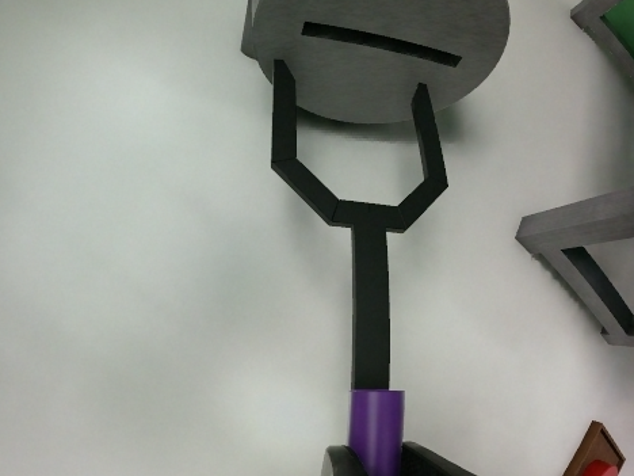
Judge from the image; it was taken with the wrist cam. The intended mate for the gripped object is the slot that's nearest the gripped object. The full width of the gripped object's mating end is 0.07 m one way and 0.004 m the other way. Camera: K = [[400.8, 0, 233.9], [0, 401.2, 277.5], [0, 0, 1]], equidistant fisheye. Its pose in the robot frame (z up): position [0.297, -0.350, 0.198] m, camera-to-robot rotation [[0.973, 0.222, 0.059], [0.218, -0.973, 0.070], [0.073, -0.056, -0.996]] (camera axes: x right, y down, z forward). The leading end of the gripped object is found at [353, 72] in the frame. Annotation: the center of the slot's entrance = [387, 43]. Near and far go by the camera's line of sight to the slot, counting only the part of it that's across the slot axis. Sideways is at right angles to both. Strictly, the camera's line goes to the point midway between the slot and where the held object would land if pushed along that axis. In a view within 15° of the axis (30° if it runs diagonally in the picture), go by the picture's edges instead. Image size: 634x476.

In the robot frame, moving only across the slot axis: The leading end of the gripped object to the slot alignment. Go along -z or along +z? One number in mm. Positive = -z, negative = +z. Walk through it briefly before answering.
Move right ≈ 18.0 mm, along [0.82, 0.28, 0.50]
Move to the far side ≈ -9.1 mm, along [0.55, -0.11, -0.83]
z: 18.0 × 0.5 + -9.1 × -0.83 = 16.6 mm
Final answer: -16.6
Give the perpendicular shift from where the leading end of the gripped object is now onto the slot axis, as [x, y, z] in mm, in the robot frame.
[9.7, 6.1, 16.6]
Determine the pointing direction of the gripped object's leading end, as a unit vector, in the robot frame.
[-0.13, 0.97, -0.21]
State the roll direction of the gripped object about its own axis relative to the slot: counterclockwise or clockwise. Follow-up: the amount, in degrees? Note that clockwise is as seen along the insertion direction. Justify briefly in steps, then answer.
Across its leading end, its midline runs from [274, 61] to [424, 86]
Matched to the slot, that would run from [274, 58] to [422, 88]
So it's rolled about 3° counterclockwise
Final answer: 3 degrees counterclockwise
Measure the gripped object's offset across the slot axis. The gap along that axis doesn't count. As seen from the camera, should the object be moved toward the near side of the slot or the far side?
near
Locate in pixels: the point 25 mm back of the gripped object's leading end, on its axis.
[358, 114]
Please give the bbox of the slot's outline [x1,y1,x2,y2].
[300, 21, 462, 67]
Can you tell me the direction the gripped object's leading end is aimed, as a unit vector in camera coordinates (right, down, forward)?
[0.07, -0.96, 0.27]
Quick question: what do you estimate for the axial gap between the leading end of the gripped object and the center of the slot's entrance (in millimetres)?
3.6
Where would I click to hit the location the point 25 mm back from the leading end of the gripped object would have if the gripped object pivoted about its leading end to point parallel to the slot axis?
[362, 114]
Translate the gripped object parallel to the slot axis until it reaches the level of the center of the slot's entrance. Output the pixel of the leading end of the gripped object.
[351, 66]
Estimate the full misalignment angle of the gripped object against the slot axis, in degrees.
3
